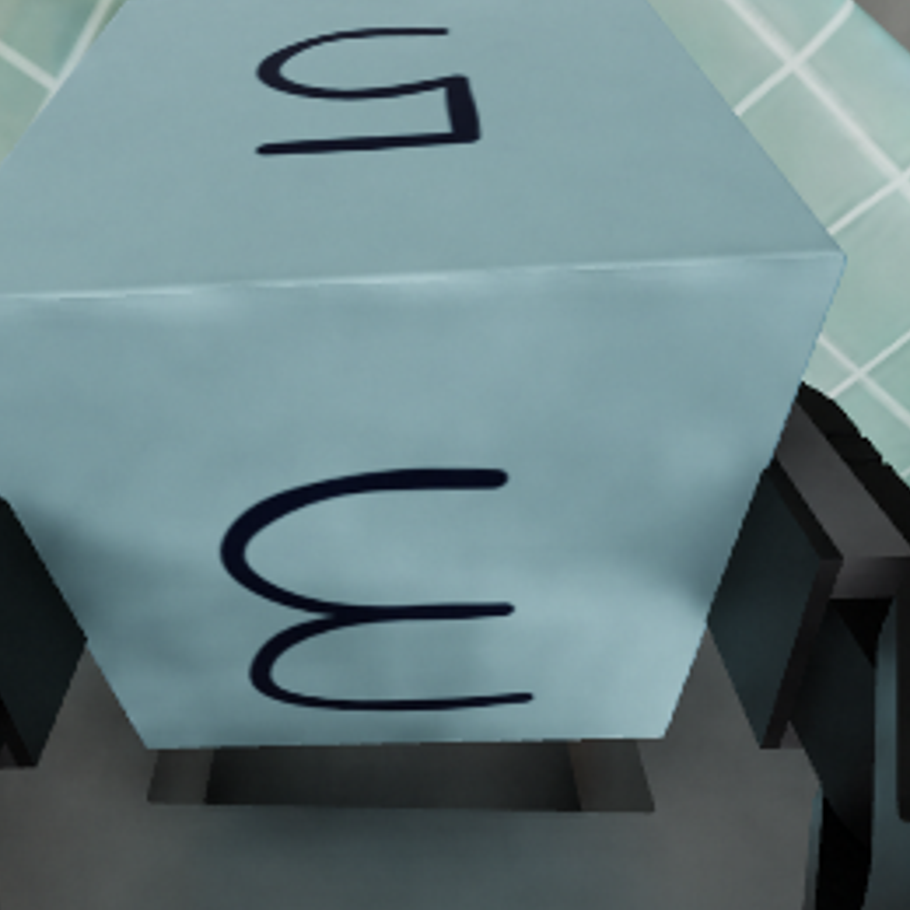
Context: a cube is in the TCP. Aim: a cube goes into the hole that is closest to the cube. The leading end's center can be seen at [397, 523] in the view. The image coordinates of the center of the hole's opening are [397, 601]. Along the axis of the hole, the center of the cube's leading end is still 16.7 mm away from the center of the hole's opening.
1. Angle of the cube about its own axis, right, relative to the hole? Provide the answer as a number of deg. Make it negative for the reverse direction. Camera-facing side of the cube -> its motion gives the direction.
0
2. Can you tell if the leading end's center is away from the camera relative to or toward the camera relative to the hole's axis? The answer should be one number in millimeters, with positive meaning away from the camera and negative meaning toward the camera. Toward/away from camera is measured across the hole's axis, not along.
0.4
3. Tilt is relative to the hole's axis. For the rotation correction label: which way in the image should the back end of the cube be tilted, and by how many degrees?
Right, 4°
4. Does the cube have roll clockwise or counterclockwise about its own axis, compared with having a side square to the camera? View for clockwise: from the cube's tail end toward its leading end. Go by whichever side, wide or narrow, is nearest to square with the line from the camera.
Clockwise
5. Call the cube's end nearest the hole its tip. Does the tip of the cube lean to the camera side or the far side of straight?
It leans to the far side, by 10°.
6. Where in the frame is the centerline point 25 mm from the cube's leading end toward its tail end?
[388, 406]
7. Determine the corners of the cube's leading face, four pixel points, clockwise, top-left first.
[225, 385], [569, 369], [665, 739], [144, 750]
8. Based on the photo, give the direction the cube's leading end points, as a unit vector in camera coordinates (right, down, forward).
[0.07, 0.73, 0.68]
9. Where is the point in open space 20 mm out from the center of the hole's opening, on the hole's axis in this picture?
[401, 509]
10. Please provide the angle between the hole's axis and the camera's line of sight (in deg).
43°
